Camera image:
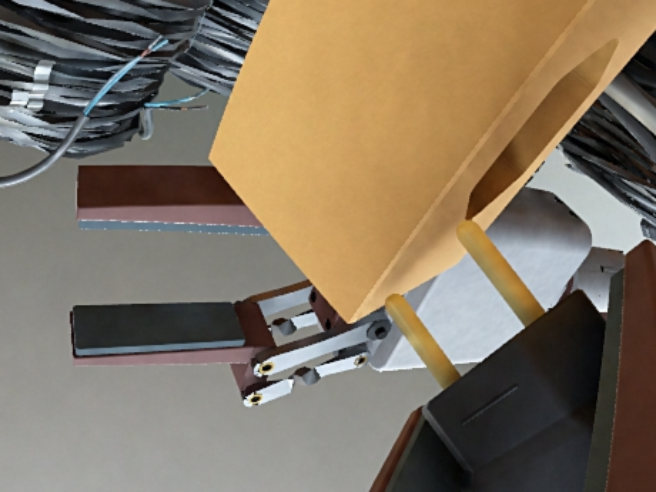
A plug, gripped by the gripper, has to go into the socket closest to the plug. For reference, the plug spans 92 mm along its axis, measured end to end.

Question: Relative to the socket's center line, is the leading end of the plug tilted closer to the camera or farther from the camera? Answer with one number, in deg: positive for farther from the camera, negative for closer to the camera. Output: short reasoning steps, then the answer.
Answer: If it were straight, the plug would be seen about 78° from end-on
It's seen about 76° from end-on
Its rear end leans 78 - 76 = 2° closer to the camera, so its leading end points farther from the camera
So: 2
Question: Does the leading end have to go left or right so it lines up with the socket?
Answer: right
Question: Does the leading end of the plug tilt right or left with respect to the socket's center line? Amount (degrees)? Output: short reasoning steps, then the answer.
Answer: Leading end at [423, 262]
30 mm back along its center line: [537, 415]
If it were straight, that would be at [553, 400]
The difference has a component of 19.9 px left
At about 6.34 px/mm, that's 19.9 / 6.34 = 3.1 mm
Its rear end leans asin(3.1 / 30) = 6° that way, so its leading end points right
So: right, 6°
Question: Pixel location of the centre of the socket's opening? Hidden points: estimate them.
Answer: [538, 134]
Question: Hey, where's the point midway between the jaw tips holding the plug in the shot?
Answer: [552, 383]
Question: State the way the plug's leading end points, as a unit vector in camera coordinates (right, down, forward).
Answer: [-0.59, -0.79, 0.16]
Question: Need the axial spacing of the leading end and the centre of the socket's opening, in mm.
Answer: 2.3 mm
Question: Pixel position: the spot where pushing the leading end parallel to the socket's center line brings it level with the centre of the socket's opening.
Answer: [413, 251]
